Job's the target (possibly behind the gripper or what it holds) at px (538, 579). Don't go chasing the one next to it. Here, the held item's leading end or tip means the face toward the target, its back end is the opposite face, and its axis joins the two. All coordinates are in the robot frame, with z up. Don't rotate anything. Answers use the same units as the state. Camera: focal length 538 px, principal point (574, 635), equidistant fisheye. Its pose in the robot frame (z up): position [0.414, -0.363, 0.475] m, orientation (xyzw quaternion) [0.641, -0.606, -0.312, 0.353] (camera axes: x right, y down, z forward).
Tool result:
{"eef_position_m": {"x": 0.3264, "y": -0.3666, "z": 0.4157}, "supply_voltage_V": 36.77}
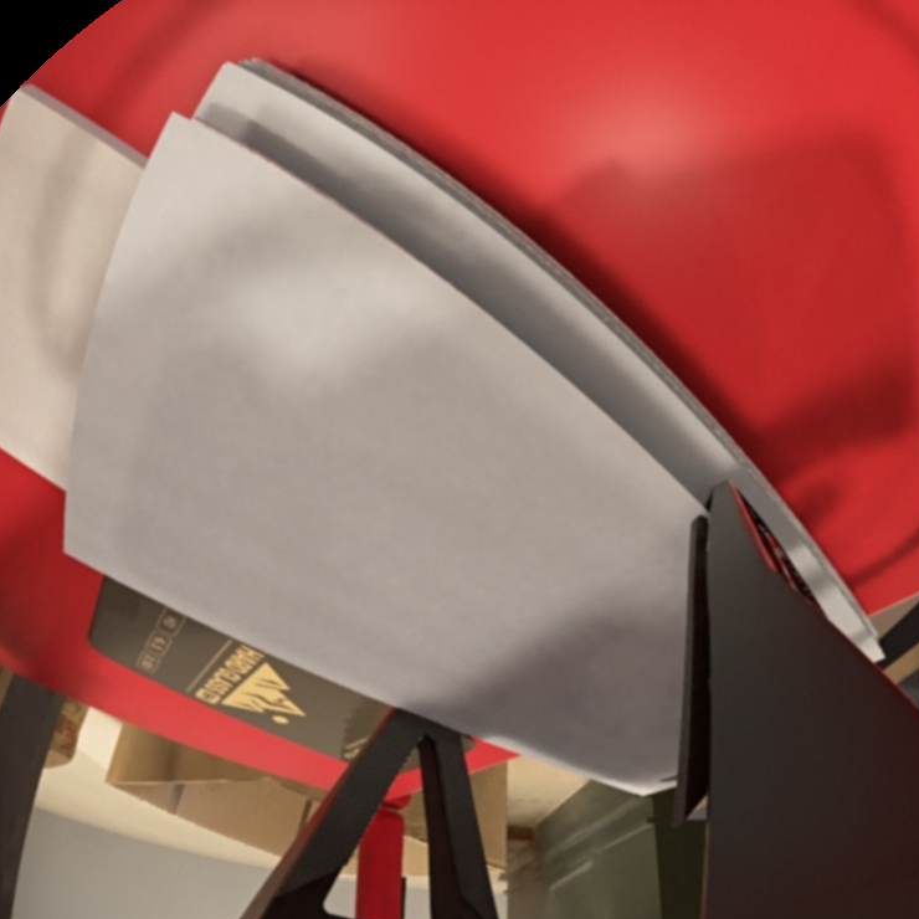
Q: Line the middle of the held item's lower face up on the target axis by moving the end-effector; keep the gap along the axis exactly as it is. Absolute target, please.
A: {"x": 0.3349, "y": -0.3659, "z": 0.4157}
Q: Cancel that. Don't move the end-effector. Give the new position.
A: {"x": 0.3264, "y": -0.3666, "z": 0.4157}
